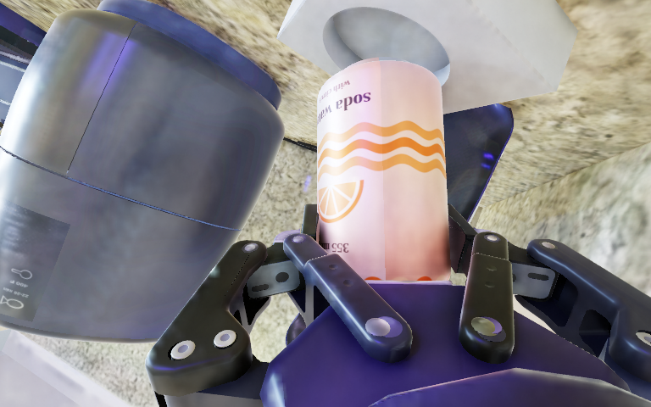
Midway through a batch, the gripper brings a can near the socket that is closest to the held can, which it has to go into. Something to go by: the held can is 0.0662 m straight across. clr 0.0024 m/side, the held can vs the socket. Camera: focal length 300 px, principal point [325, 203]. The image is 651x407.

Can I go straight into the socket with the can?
No. Swing the can's tail end 21.9° to the left and 4.4° away from the viewer, pivoting on its leading end. Shift the can 5.0 mm toward the viewer. Then slide it straight in.

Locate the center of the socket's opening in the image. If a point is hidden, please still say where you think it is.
[383, 59]

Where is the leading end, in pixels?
[376, 81]

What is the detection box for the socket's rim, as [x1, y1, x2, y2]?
[322, 7, 449, 95]

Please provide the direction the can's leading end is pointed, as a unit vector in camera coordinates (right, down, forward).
[0.00, -0.99, 0.13]

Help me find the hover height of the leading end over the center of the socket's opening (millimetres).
10.3 mm

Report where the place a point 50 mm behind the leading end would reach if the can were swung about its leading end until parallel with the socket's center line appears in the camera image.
[343, 164]

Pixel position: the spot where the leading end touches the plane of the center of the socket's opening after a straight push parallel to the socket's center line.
[383, 65]
